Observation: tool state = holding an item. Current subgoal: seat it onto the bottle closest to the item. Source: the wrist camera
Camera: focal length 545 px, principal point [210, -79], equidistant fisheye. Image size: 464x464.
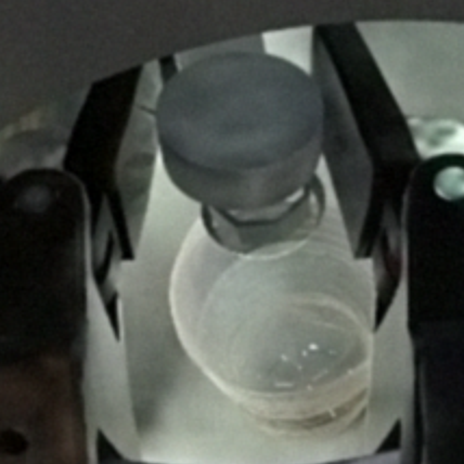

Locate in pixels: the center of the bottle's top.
[257, 183]
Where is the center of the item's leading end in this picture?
[241, 146]
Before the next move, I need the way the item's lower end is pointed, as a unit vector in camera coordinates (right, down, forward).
[0.08, 0.90, 0.44]
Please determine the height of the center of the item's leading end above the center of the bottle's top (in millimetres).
19.6
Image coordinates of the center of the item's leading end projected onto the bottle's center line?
[244, 124]
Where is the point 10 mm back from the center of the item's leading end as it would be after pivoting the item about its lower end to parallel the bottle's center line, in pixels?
[232, 109]
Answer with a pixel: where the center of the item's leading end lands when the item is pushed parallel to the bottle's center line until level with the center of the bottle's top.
[255, 204]
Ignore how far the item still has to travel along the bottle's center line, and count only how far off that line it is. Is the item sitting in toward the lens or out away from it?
in
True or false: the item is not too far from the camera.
True
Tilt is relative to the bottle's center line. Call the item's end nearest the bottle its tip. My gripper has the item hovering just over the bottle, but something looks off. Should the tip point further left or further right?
Further right.
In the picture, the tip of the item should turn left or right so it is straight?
right
